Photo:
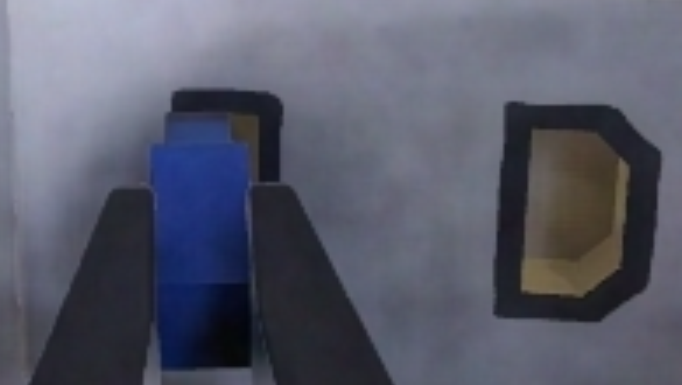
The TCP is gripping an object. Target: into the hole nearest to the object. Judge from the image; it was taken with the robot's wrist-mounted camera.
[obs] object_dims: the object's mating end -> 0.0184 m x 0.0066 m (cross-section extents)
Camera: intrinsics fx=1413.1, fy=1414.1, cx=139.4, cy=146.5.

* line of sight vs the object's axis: 30°
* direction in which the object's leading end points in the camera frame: [0.01, -0.48, 0.88]
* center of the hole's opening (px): (225, 197)
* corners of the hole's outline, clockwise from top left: (192, 110), (260, 114), (257, 282), (192, 277)
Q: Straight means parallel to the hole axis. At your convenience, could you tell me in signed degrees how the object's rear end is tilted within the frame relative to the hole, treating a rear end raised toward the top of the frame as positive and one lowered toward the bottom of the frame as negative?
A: -12°
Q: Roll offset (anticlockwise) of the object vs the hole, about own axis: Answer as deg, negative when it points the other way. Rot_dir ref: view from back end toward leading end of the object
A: 0
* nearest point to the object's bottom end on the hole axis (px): (219, 207)
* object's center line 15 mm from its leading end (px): (202, 263)
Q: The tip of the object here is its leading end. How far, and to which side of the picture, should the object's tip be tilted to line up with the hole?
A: 13° to the right
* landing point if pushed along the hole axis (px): (204, 178)
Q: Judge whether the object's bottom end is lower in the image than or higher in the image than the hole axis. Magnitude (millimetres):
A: 2 mm higher
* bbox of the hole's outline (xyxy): [192, 110, 260, 282]
